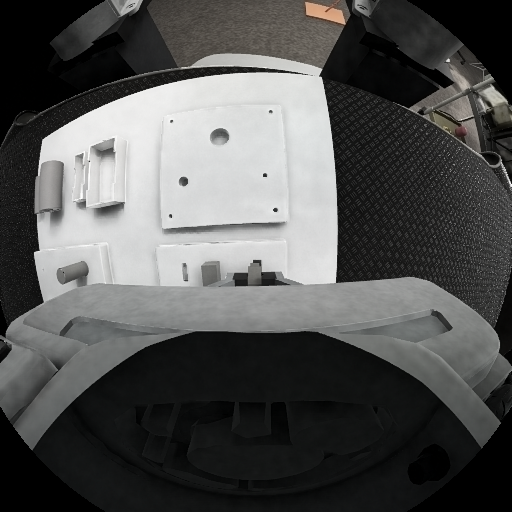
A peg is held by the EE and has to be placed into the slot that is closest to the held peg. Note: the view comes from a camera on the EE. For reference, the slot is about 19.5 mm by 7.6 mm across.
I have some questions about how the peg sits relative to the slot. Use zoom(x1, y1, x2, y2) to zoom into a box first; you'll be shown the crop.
zoom(190, 230, 290, 330)
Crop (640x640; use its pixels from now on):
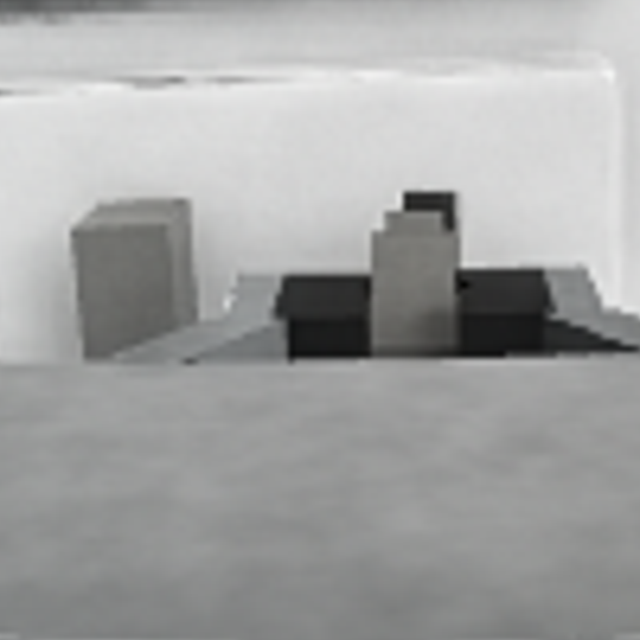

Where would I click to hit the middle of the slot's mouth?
(431, 262)

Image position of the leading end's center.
(413, 281)

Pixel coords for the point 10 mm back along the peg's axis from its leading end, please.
(414, 318)

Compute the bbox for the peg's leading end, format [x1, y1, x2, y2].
[385, 210, 443, 347]

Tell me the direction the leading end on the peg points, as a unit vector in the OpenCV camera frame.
[-0.01, -0.35, 0.94]

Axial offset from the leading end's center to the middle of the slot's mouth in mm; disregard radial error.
Hard to tell when looking along the axis: probably 5 to 23 mm. A look from the side would help.

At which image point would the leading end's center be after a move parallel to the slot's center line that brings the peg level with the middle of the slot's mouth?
(412, 250)

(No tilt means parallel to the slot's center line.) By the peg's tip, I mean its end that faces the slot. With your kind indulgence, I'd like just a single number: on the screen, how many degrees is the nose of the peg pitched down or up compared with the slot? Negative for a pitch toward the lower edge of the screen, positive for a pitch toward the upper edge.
+10.5°

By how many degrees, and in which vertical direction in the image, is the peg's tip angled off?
10.5° up

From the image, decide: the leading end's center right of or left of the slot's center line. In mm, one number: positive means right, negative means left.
-2.5

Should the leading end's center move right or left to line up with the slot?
Right

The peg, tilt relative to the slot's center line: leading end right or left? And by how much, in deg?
0.1° right

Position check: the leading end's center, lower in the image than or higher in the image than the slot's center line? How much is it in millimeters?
1.7 mm higher

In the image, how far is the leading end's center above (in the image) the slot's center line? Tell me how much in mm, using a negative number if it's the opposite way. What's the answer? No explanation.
1.7
